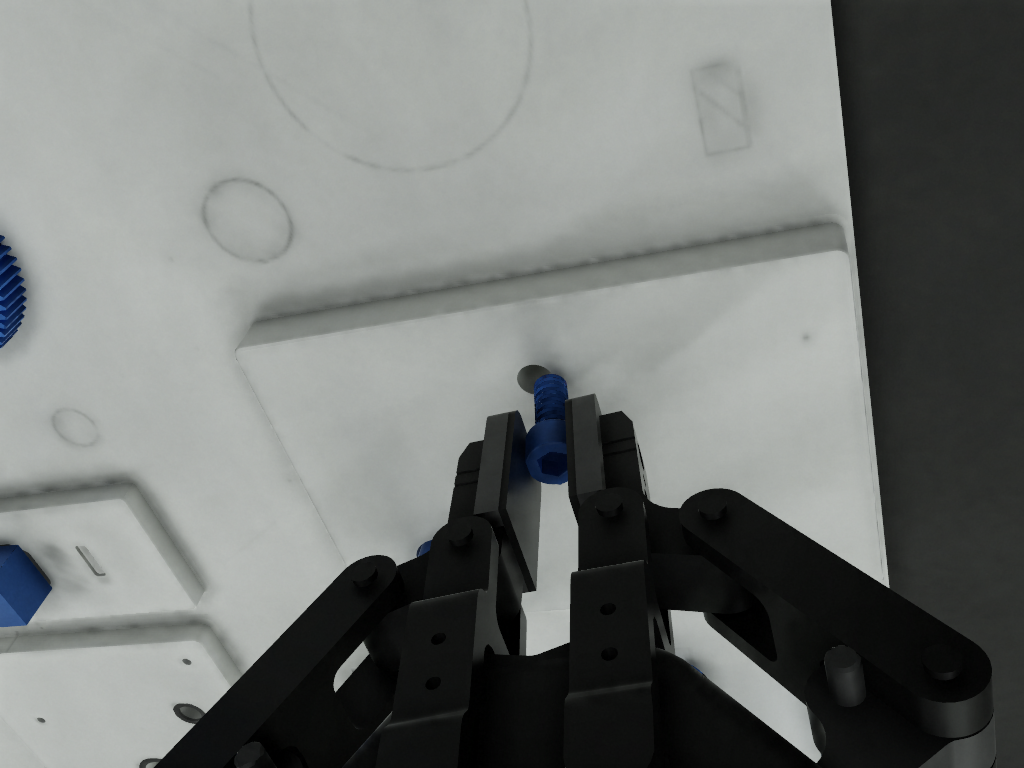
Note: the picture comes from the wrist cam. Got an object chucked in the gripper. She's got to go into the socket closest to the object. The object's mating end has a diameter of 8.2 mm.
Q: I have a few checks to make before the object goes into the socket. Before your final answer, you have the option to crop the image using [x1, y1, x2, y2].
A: [490, 330, 650, 490]
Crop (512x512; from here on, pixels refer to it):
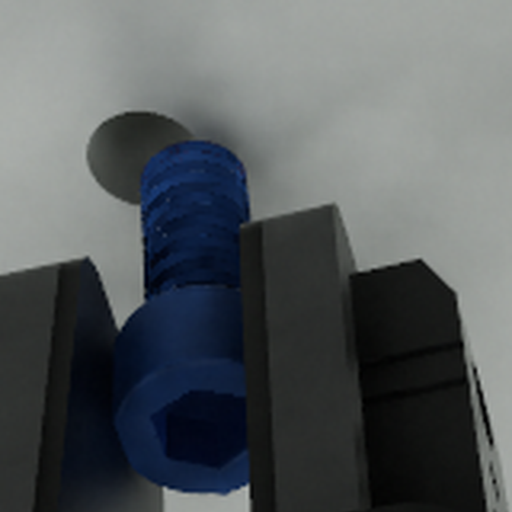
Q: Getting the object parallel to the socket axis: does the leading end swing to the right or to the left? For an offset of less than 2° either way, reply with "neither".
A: Right
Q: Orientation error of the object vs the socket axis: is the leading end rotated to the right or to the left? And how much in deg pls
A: Left, 9°
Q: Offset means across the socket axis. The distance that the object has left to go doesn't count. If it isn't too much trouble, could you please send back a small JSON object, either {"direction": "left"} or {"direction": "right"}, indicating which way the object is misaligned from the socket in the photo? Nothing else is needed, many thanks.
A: {"direction": "right"}
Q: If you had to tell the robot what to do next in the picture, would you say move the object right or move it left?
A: I'd say move it left.
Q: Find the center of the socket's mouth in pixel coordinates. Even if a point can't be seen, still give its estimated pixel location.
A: [144, 160]
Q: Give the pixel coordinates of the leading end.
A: [192, 178]
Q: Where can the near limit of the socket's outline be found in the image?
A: [154, 114]
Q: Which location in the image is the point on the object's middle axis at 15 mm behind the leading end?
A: [200, 305]
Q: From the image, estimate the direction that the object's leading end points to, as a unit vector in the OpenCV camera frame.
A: [-0.01, -0.61, 0.80]
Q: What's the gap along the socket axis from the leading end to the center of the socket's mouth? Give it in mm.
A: 2 mm
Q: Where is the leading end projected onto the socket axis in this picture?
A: [141, 176]
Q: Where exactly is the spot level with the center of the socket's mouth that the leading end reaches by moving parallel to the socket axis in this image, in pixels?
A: [196, 162]
